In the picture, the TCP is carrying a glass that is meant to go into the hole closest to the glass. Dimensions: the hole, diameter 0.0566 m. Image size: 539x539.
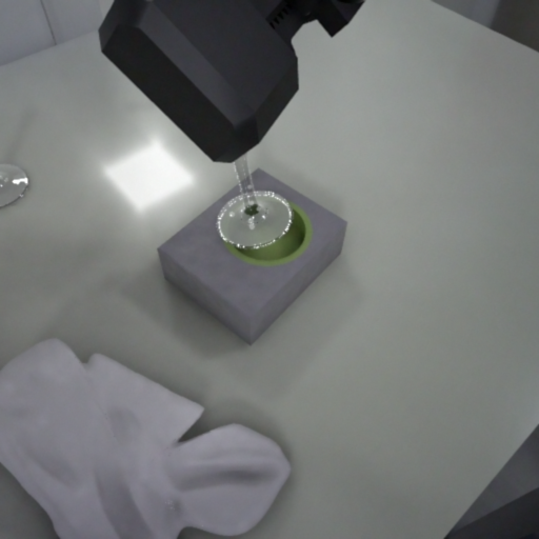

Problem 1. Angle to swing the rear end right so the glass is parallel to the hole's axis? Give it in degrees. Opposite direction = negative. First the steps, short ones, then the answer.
Leading end at x=254, y=220
50 mm back along its center line: x=242, y=166
If it were straight, that would be at x=254, y=169
The difference has a component of 12.4 px left
At about 1.56 px/mm, that's 12.4 / 1.56 = 7.9 mm
Its rear end leans asin(7.9 / 50) = 9° that way, so its leading end points right
Answer: 9

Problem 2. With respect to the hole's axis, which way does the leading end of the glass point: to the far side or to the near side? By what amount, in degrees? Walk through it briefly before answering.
Leading end at x=254, y=220
50 mm back along its center line: x=242, y=166
If it were straight, that would be at x=254, y=169
The difference has a component of 3.5 px to the far side
At about 1.08 px/mm, that's 3.5 / 1.08 = 3.2 mm
Its rear end leans asin(3.2 / 50) = 4° that way, so its leading end points to the near side
Answer: near side, 4°

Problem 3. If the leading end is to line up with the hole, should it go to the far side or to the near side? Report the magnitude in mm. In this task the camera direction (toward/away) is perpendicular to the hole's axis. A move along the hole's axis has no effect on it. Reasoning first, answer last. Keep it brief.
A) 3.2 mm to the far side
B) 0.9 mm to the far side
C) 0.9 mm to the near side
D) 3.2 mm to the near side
Leading end at x=254, y=220, hole at x=266, y=229
Gap along the axis ≈ 5.6 mm
Pushed straight in, it lands at x=254, y=225
Its miss has a component of 3.4 px to the far side
Scale that way ≈ 1.05 px/mm
Offset = 3.4 / 1.05 = 3.2 mm
Answer: D
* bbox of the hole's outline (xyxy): [227, 200, 305, 260]
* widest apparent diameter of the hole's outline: 78 px
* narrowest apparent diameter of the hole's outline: 60 px
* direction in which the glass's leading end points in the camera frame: [0.14, 0.63, 0.76]
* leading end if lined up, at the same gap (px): x=266, y=224
